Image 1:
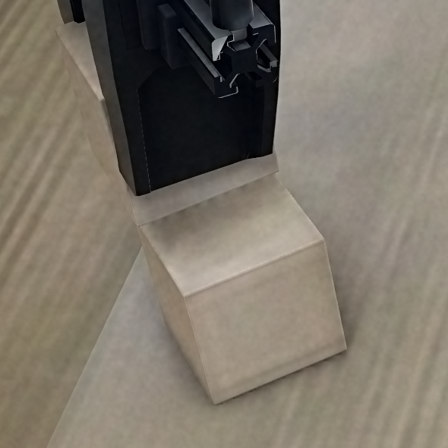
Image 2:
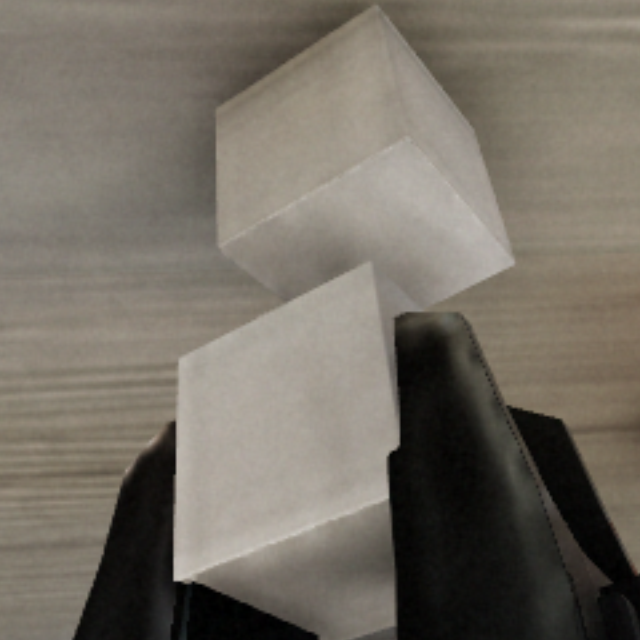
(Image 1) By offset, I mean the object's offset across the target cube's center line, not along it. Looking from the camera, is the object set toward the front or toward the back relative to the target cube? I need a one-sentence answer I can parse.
It is set toward the back.

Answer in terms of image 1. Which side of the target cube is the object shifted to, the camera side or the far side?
The far side, 8 mm.

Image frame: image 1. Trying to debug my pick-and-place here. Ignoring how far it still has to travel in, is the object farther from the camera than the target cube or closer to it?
Farther

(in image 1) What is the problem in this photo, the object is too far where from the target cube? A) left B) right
A

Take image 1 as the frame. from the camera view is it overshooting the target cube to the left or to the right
to the left

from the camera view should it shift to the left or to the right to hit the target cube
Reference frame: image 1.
to the right
